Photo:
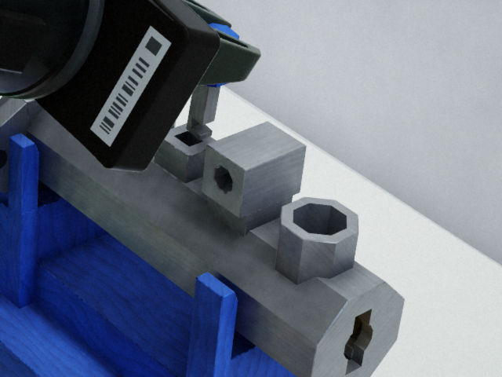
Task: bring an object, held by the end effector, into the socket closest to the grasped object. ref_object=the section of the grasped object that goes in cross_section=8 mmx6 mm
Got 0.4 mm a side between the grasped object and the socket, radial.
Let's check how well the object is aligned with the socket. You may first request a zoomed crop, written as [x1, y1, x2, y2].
[120, 60, 250, 190]
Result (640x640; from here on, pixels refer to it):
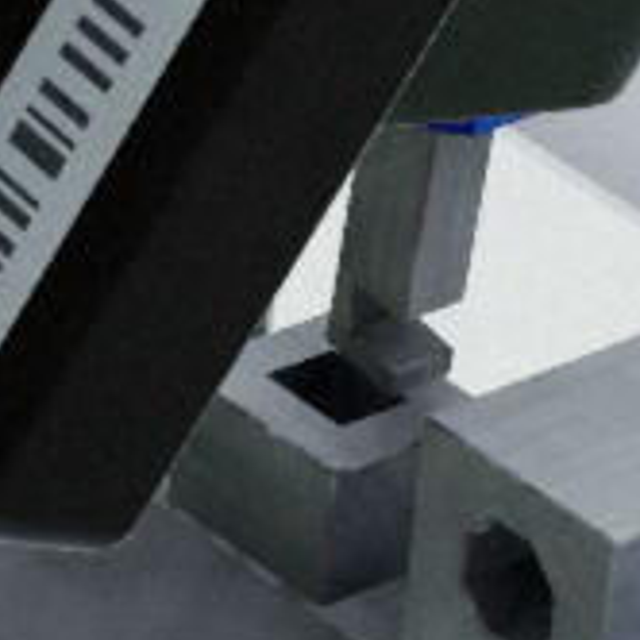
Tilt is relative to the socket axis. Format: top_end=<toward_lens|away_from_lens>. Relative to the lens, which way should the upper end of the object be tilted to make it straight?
top_end=away_from_lens
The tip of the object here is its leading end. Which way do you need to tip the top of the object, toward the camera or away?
away
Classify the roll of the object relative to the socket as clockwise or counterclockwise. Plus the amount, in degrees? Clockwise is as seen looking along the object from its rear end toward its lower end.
Clockwise, 2°
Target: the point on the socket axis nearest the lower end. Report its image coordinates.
[340, 352]
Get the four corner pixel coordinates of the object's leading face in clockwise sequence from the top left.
[321, 340], [385, 315], [452, 376], [388, 400]
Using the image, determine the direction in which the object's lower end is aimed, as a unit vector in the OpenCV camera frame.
[-0.16, 0.76, 0.63]
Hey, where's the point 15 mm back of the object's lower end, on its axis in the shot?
[415, 194]
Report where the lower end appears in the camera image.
[387, 358]
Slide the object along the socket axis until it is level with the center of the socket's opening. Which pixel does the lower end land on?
[383, 393]
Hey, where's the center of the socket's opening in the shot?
[337, 388]
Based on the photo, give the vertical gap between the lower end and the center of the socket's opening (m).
0.0031 m
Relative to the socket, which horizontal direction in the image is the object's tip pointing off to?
Left
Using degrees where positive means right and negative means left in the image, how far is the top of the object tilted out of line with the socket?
4°
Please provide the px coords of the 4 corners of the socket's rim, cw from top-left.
[263, 375], [333, 348], [411, 400], [341, 427]
